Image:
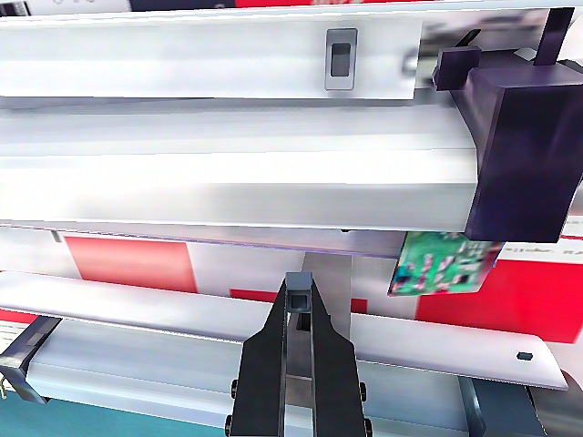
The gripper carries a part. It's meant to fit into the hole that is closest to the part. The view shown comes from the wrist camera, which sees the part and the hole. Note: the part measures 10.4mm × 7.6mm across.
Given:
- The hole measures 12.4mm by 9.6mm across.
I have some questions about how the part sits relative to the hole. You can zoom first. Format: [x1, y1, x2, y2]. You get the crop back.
[240, 250, 350, 360]
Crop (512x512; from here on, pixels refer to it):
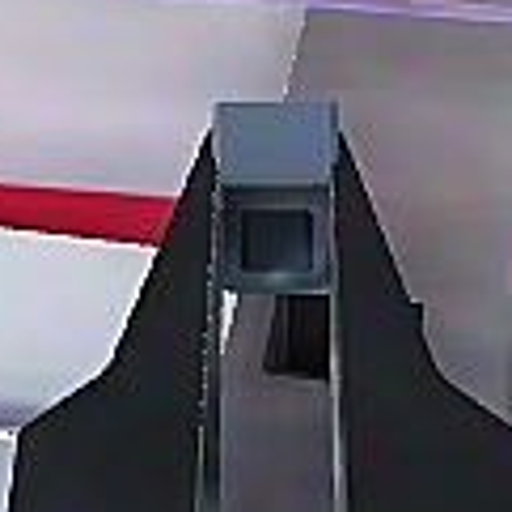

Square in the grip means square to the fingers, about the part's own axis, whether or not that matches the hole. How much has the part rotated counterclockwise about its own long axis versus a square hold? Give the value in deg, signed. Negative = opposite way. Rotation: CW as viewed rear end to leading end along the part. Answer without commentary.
0

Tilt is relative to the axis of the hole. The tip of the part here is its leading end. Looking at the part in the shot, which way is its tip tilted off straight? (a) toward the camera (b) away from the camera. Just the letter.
b

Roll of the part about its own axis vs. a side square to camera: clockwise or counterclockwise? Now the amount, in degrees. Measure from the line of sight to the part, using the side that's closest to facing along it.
1 degree clockwise

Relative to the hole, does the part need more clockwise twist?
Yes.

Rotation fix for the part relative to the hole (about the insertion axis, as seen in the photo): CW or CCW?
CW
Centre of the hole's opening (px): (344, 337)
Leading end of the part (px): (277, 257)
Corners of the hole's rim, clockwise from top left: (287, 293), (413, 308), (405, 385), (271, 368)
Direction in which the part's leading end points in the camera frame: [0.03, 0.68, 0.74]
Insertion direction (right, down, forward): [0.01, 0.87, 0.48]
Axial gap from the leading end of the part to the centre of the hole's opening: 10.9 mm
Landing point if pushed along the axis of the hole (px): (277, 344)
